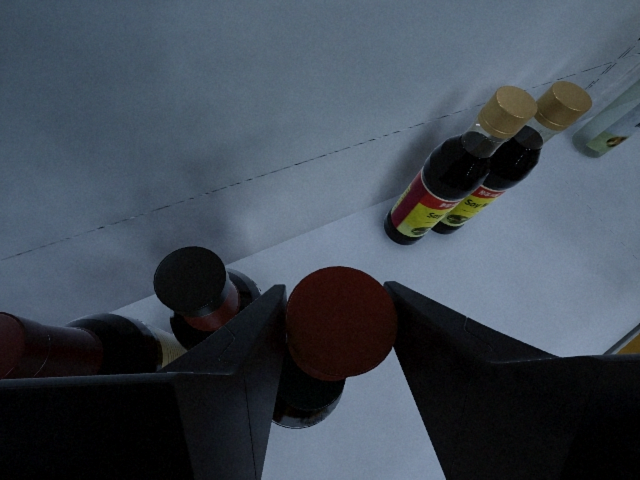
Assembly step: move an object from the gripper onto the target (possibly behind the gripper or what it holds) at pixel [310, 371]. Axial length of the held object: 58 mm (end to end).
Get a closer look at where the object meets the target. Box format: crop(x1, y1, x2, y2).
crop(250, 220, 510, 480)
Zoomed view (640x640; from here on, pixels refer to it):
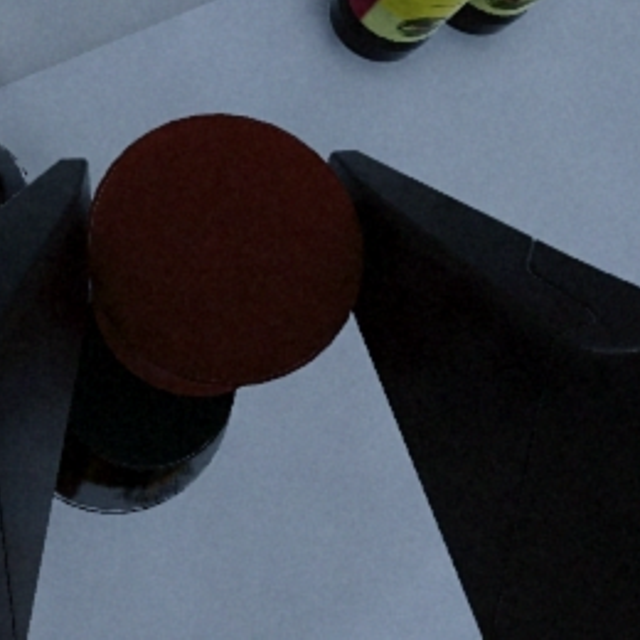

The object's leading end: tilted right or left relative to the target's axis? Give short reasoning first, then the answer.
Leading end at [195, 287]
50 mm back along its center line: [225, 252]
If it were straight, that would be at [262, 236]
The difference has a component of 37.8 px left
At about 7.75 px/mm, that's 37.8 / 7.75 = 4.9 mm
Its rear end leans asin(4.9 / 50) = 6° that way, so its leading end points right
Answer: Right

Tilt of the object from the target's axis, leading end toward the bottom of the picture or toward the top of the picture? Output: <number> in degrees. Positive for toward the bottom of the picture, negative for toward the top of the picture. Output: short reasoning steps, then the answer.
Leading end at [195, 287]
50 mm back along its center line: [225, 252]
If it were straight, that would be at [262, 236]
The difference has a component of 16.4 px toward the bottom of the picture
At about 8.07 px/mm, that's 16.4 / 8.07 = 2.0 mm
Its rear end leans asin(2.0 / 50) = 2° that way, so its leading end points toward the top of the picture
Answer: -2

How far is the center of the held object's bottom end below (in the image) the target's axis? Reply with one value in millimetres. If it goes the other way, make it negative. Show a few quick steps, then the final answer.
Leading end at [195, 287], target at [148, 373]
Gap along the axis ≈ 5.4 mm
Pushed straight on, it lands at [191, 290]
Its miss has a component of 83.0 px toward the top of the picture
Scale that way ≈ 5.64 px/mm
Offset = 83.0 / 5.64 = 14.7 mm
Answer: -14.7

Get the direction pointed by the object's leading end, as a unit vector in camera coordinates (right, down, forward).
[-0.04, 0.38, 0.92]

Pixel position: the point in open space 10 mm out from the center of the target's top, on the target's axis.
[154, 371]

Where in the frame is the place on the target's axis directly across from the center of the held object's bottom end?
[151, 372]
